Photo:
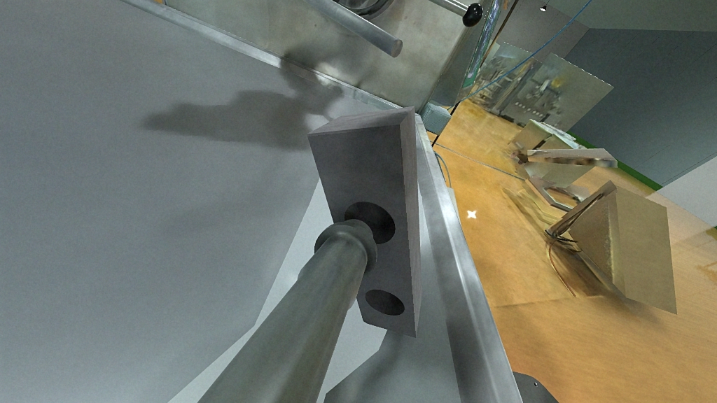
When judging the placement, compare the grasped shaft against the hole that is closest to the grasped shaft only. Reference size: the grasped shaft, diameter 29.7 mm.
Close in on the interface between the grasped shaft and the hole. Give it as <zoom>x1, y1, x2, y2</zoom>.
<zoom>170, 103, 470, 403</zoom>
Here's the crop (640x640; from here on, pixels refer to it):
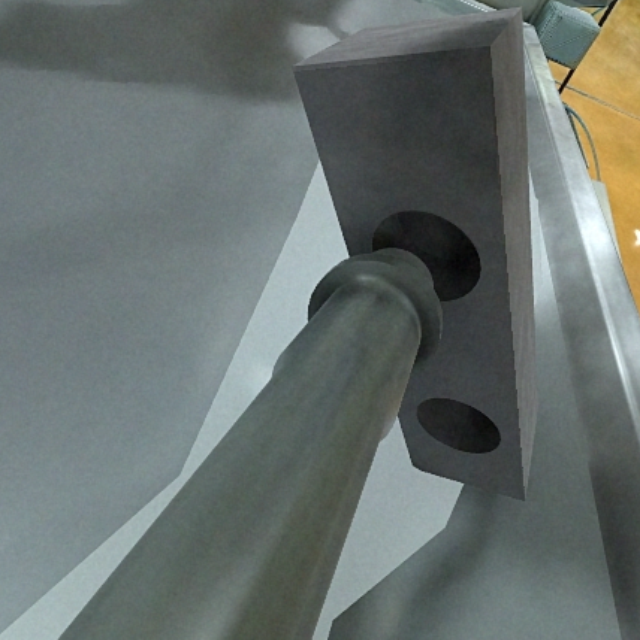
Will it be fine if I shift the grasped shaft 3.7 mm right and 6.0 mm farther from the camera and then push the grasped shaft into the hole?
No. That move goes the wrong way. Tilt the grasped shaft's rear end 23° farther from the camera, pivoting on its leading end. Shift the grasped shaft 3.7 mm right and 6.0 mm closer to the camera. Then slide it straight in.
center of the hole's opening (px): [424, 258]
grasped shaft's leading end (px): [394, 284]
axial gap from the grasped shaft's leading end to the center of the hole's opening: 8.0 mm
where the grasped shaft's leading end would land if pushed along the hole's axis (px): [405, 265]
